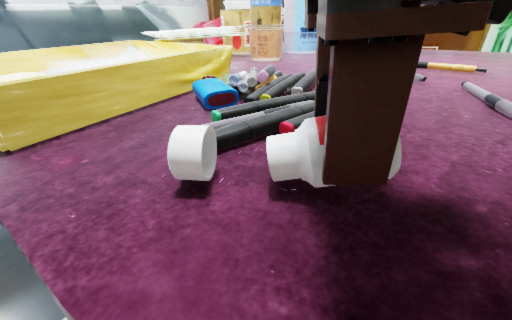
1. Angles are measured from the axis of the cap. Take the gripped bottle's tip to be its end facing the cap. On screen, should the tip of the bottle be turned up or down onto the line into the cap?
up
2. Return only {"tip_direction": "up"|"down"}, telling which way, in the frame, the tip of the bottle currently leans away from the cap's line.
{"tip_direction": "down"}
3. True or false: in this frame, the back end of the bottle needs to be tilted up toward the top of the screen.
False
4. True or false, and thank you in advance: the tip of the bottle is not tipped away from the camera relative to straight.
False
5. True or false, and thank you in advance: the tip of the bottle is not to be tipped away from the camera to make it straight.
True
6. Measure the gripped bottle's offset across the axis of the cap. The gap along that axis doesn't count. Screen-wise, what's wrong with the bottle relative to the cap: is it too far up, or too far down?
It's too far down on the screen.
